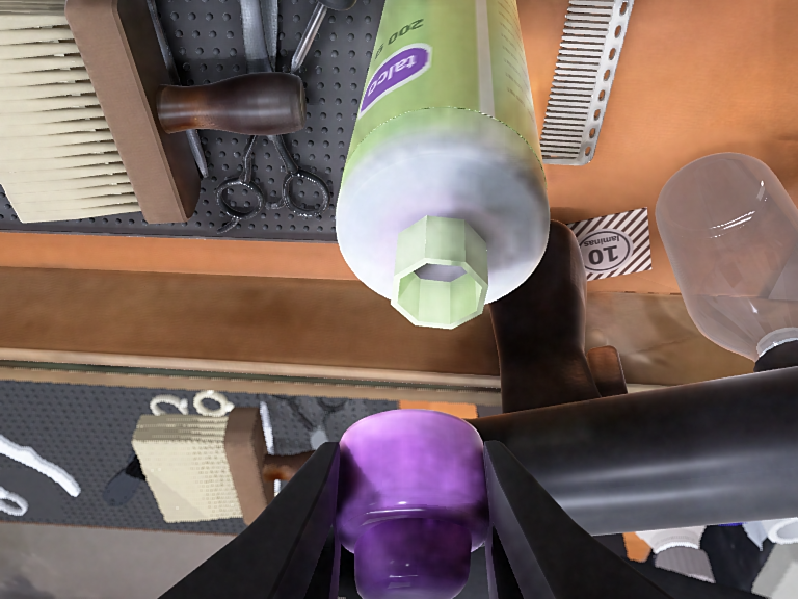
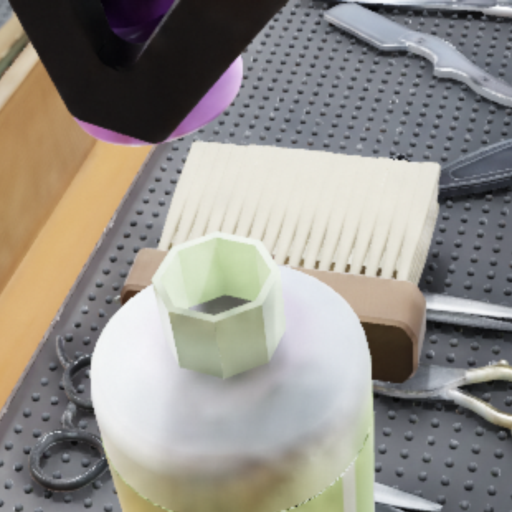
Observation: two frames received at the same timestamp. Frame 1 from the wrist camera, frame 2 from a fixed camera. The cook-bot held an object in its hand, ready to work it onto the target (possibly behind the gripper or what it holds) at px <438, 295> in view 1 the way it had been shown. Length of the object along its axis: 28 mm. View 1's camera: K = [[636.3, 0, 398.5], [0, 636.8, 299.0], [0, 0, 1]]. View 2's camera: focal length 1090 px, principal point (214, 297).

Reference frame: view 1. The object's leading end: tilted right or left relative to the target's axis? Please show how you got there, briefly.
Leading end at (410, 444)
20 mm back along its center line: (413, 550)
If it were straight, that would be at (403, 546)
The difference has a component of 9.8 px right
At about 5.91 px/mm, that's 9.8 / 5.91 = 1.7 mm
Its back end leans asin(1.7 / 20) = 5° that way, so its leading end points left
Final answer: left
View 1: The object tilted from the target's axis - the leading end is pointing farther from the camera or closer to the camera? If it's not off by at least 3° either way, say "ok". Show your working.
If it were straight, the object would be seen about 57° from end-on
It's seen about 61° from end-on
Its back end leans 61 - 57 = 4° farther from the camera, so its leading end points closer to the camera
Final answer: closer
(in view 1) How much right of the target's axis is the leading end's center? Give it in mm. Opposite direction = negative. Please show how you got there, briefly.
Leading end at (410, 444), target at (438, 295)
Gap along the axis ≈ 34.4 mm
Pushed straight on, it lands at (419, 316)
Its miss has a component of 18.1 px left
Scale that way ≈ 4.43 px/mm
Offset = 18.1 / 4.43 = 4.1 mm
Final answer: -4.1
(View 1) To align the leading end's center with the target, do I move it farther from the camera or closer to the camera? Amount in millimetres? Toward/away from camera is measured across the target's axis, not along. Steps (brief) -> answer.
View 1: leading end at (410, 444), target at (438, 295)
View 2: leading end at (157, 90), target at (215, 274)
Let g be the gap along the axis, d the offset away from view 1's camera, and s the offset to the right in view 1
s ≈ -4.1 mm
In view 1 it looks 28.7 mm out along the axis: 0.69 g + 0.73 d + 0.02 s = 28.7
In view 2 it looks -4.7 mm across the axis (right is positive): -0.9 d - 0.43 s = -4.7
Solving: g = 34.1 mm, d = 7.2 mm
Final answer: closer, 7.2 mm
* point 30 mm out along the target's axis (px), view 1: (434, 405)
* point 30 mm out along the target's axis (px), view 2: (194, 134)
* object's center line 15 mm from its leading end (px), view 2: (133, 8)
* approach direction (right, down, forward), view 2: [0.11, 0.71, 0.70]
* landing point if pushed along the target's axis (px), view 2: (185, 252)
